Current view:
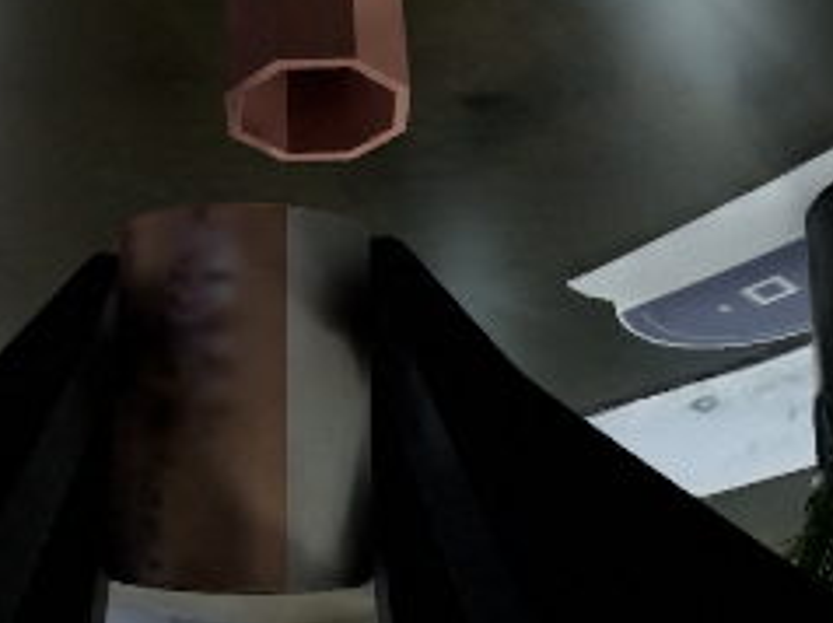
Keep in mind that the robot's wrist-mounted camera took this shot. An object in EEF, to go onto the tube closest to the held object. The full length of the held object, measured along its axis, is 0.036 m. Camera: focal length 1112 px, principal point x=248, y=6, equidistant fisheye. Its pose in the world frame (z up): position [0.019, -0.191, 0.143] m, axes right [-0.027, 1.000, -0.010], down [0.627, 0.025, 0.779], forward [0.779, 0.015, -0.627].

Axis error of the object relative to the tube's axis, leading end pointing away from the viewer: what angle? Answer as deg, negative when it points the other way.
-14

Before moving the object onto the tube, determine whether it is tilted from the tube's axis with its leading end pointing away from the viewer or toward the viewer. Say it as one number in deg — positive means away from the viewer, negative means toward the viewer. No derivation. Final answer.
-14

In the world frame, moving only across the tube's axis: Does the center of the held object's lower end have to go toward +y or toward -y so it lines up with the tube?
+y

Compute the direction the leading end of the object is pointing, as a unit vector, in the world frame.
[-0.25, 0.00, -0.97]

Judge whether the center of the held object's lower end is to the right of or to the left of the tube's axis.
Left

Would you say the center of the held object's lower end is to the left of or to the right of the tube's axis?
Left

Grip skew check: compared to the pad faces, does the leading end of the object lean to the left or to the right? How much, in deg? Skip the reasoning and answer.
0°

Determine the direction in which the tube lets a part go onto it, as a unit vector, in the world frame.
[0.00, 0.00, -1.00]

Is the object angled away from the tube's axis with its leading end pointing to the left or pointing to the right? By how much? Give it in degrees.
Right, 1°

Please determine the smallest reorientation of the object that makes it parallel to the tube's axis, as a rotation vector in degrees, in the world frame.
[0, -15, 0]

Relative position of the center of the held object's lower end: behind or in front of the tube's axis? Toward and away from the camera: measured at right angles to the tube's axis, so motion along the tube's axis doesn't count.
Behind

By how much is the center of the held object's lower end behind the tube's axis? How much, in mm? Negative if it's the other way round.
2.9

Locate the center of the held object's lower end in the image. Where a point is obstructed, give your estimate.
x=244, y=232

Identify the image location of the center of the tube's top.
x=317, y=113

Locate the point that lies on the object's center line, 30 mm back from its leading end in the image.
x=240, y=526

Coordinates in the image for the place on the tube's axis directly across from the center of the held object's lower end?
x=321, y=218

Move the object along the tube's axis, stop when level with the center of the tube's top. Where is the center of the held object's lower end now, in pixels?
x=246, y=128

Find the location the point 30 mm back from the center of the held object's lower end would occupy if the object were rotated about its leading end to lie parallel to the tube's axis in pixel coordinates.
x=241, y=519
